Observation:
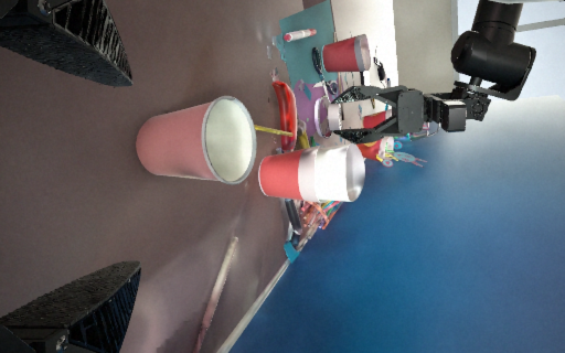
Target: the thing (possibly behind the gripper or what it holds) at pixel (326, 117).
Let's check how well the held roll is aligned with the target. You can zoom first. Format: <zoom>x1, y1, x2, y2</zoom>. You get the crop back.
<zoom>270, 50, 390, 170</zoom>
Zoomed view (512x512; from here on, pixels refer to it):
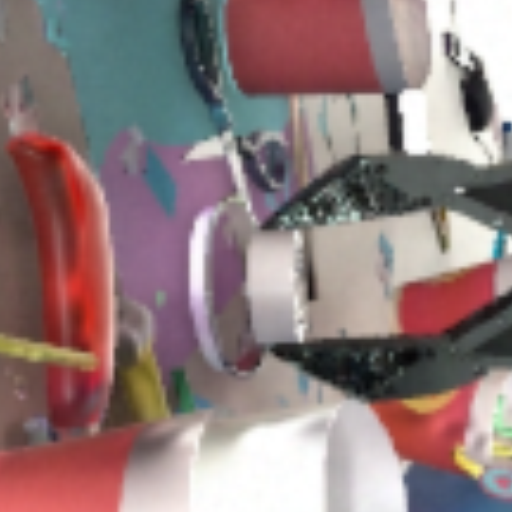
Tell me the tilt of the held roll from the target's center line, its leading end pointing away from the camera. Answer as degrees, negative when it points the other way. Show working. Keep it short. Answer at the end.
If it were straight, the held roll would be seen about 72° from end-on
It's seen about 83° from end-on
Its tail end leans 83 - 72 = 11° away from the camera, so its leading end points towards the camera
Answer: -11
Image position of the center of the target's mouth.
(240, 288)
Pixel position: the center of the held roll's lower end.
(255, 288)
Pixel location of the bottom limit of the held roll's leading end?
(257, 344)
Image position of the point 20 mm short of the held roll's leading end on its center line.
(298, 285)
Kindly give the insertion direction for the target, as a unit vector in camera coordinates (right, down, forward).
[-0.90, 0.02, 0.43]
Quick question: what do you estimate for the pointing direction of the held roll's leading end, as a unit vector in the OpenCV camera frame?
[-0.97, 0.02, 0.25]
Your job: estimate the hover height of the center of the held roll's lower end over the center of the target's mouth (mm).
5.6 mm
